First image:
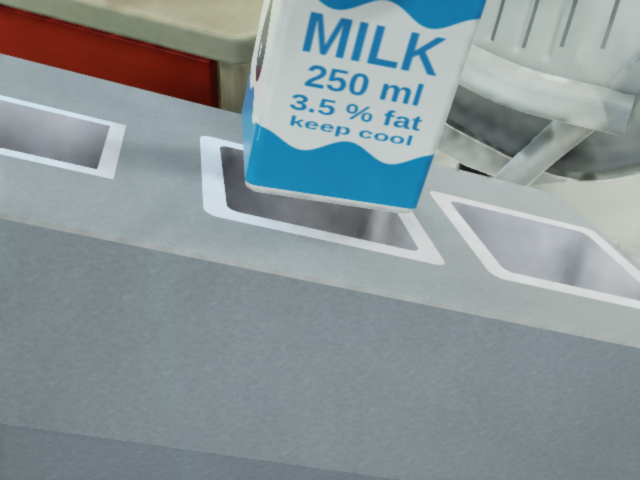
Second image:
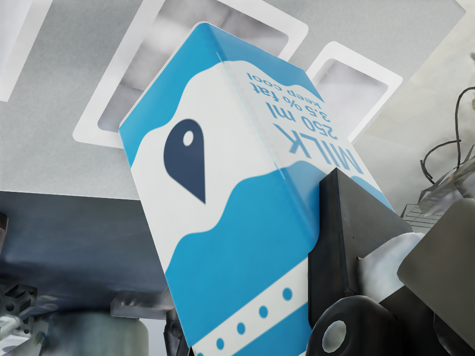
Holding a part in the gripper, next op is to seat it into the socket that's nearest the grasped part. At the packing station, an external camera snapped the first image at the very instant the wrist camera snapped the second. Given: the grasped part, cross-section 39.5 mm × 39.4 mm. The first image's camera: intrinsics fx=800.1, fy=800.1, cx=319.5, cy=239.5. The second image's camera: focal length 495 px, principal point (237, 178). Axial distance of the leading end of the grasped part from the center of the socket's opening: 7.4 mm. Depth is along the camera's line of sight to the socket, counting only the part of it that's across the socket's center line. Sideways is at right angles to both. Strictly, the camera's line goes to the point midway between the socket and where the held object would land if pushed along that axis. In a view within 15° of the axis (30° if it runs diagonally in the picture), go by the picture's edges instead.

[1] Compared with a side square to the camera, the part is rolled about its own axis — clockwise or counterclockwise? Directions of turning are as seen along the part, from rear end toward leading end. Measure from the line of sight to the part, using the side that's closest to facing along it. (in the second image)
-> counterclockwise
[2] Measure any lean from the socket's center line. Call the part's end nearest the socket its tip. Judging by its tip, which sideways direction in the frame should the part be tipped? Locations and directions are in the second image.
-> Left
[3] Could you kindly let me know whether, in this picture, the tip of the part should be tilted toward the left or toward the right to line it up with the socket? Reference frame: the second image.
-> The tip should be tilted toward the left.
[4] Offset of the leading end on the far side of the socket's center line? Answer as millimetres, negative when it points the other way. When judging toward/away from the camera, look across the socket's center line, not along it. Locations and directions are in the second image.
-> 0
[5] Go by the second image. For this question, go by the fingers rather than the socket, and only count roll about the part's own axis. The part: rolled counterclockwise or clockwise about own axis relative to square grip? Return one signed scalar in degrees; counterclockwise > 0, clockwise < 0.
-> 0
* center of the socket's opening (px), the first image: (313, 194)
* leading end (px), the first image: (321, 166)
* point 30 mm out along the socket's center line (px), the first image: (350, 76)
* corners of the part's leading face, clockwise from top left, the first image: (240, 119), (384, 144), (413, 219), (244, 193)
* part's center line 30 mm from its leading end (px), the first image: (353, 47)
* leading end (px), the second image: (210, 95)
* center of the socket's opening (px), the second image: (197, 80)
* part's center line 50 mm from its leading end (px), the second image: (283, 248)
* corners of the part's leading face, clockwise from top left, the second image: (197, 14), (300, 66), (219, 153), (114, 126)
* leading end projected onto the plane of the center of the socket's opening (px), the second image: (198, 80)
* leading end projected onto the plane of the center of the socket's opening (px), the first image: (312, 194)
